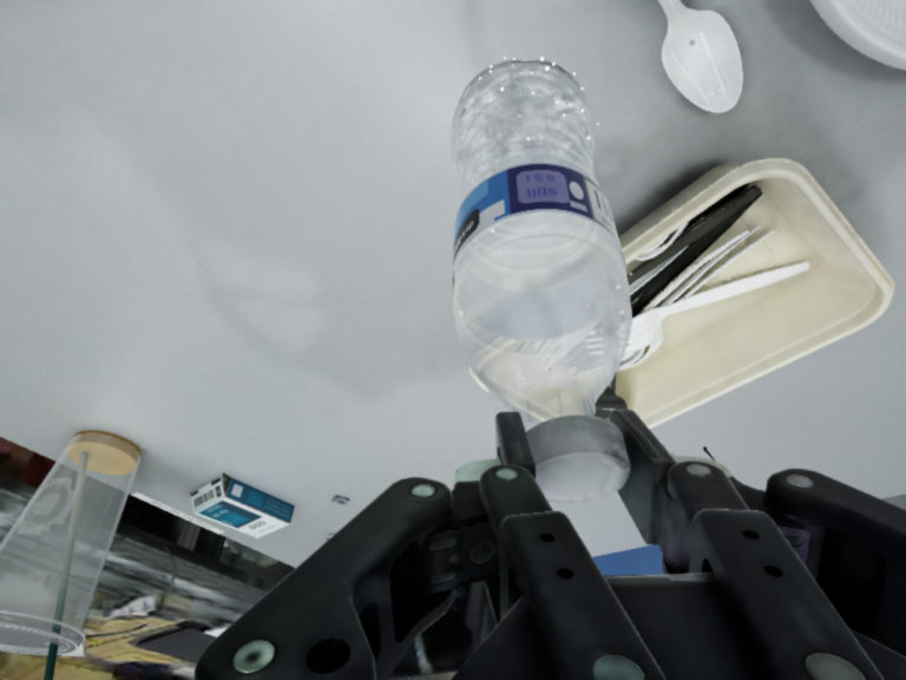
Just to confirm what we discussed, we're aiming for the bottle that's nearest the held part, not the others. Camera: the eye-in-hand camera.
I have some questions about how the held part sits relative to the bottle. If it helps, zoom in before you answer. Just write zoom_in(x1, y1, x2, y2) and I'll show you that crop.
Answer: zoom_in(460, 340, 650, 530)
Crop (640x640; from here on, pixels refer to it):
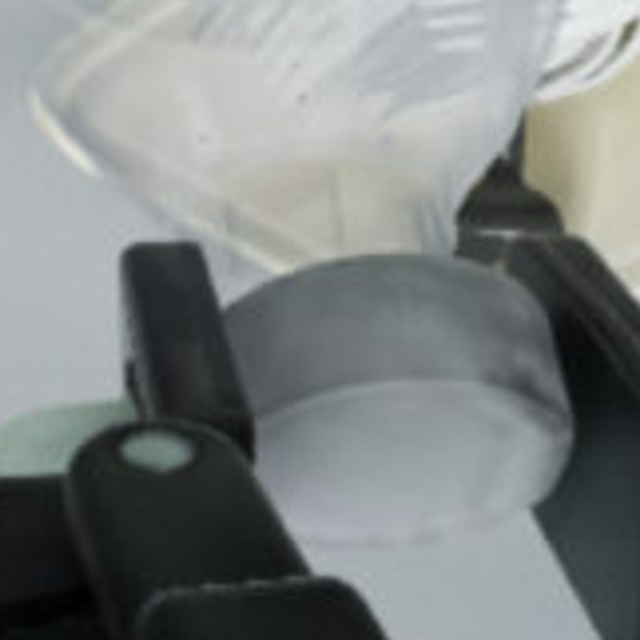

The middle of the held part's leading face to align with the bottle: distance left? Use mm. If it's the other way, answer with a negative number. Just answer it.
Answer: 3.6

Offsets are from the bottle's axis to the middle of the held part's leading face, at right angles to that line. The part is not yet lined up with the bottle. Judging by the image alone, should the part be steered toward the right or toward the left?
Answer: Toward the left

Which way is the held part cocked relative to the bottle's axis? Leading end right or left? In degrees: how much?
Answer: Left, 2 degrees
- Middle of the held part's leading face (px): (368, 344)
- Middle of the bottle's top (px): (322, 330)
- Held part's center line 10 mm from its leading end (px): (387, 452)
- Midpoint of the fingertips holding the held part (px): (348, 338)
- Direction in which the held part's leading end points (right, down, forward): [-0.02, -0.75, 0.66]
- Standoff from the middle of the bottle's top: 1.7 mm
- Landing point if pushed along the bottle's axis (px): (366, 326)
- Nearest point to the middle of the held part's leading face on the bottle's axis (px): (324, 348)
